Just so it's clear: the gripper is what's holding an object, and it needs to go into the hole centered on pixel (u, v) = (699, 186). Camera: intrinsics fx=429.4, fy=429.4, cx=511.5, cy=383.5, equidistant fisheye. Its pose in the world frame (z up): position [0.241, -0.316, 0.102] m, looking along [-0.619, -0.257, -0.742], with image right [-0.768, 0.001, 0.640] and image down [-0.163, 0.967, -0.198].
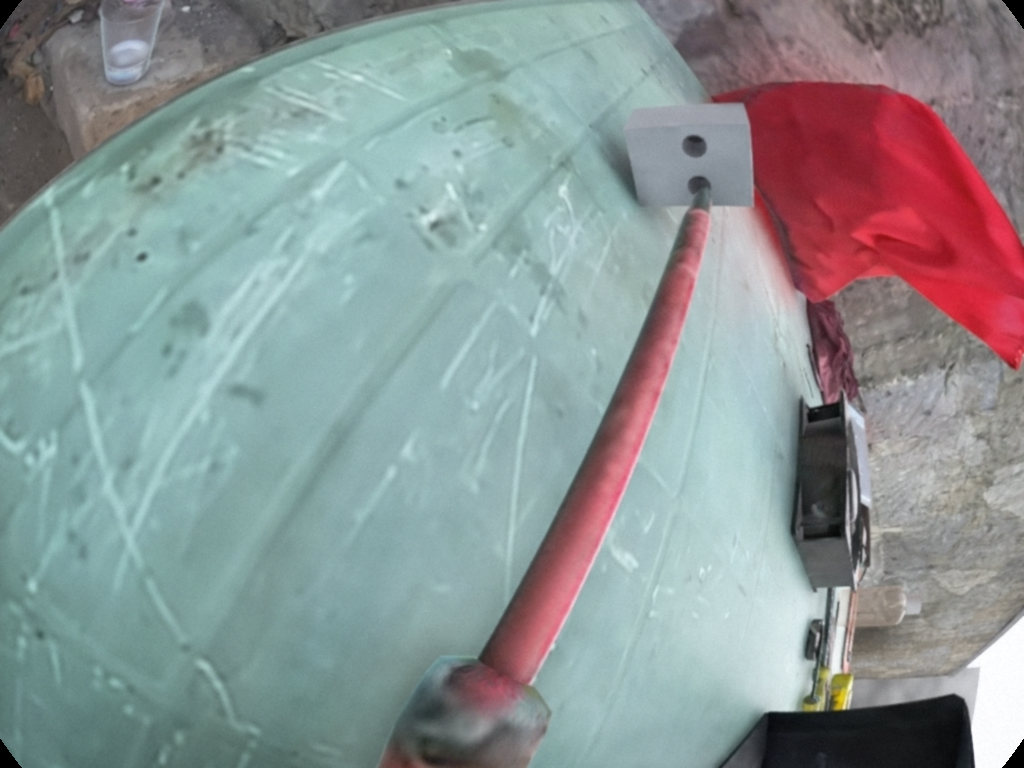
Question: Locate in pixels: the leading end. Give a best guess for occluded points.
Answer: (705, 190)
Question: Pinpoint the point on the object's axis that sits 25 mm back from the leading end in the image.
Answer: (695, 225)
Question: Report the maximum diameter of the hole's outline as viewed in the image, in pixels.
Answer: 24 px
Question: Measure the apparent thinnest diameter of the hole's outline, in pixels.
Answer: 21 px
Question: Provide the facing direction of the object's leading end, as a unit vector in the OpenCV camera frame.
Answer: [0.46, -0.73, 0.50]
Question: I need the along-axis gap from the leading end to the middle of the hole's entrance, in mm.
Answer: 19 mm
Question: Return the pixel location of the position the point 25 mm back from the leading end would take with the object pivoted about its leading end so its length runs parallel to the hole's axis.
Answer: (703, 228)
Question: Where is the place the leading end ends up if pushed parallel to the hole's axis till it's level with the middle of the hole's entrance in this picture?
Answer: (706, 168)
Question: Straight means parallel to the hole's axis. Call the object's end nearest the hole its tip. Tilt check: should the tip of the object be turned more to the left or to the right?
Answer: left
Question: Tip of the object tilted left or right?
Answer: Right
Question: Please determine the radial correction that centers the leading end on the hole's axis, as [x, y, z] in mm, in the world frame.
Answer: [-4.6, 2.5, -6.3]
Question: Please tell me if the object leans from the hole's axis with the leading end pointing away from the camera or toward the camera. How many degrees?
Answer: away, 2°
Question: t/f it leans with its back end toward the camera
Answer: true
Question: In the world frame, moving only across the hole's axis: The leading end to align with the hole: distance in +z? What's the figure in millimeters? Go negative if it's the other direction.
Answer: -6
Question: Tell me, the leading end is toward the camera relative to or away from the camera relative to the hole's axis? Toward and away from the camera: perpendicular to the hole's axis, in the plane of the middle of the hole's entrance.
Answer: toward
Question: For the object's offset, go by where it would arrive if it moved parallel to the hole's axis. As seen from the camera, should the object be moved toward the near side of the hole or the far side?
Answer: far
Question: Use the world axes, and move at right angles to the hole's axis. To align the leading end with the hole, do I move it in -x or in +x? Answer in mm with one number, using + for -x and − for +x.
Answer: 5
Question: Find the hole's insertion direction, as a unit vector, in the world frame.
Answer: [-0.47, -0.88, 0.00]
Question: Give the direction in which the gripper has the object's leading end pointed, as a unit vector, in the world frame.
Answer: [-0.54, -0.84, 0.07]
